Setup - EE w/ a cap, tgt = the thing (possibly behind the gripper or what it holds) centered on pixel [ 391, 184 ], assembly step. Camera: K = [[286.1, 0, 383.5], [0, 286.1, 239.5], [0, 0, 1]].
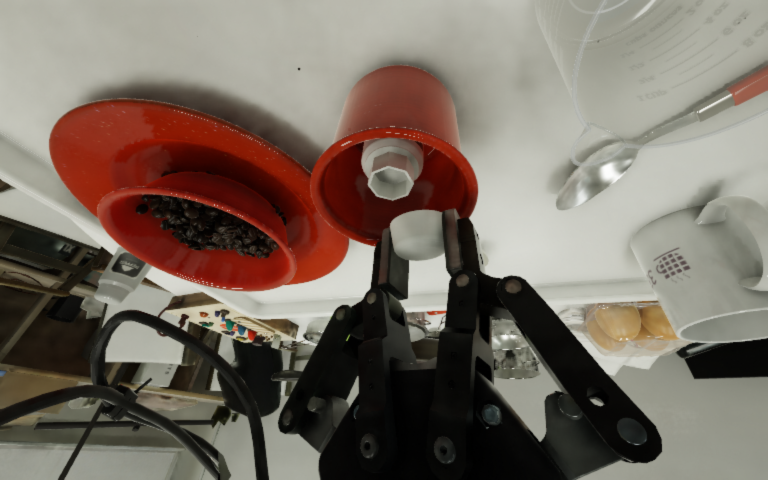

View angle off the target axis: 43.5°
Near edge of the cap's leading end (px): (421, 209)
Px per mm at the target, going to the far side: 1.3
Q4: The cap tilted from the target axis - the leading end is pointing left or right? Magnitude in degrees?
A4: Left, 6.9°
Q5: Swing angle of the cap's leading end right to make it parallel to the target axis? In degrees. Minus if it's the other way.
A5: +6.9
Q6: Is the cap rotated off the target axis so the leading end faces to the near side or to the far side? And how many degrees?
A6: Near side, 12.0°
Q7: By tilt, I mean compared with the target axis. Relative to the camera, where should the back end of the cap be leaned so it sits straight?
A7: Toward the camera
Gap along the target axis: 21 mm
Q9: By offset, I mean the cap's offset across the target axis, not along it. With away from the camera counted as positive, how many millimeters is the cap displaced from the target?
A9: 9 mm
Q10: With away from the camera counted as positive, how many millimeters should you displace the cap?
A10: -9 mm
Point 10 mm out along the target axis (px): (389, 197)
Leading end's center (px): (419, 224)
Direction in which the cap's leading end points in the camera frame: [-0.06, -0.91, 0.40]
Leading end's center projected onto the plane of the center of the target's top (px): (419, 196)
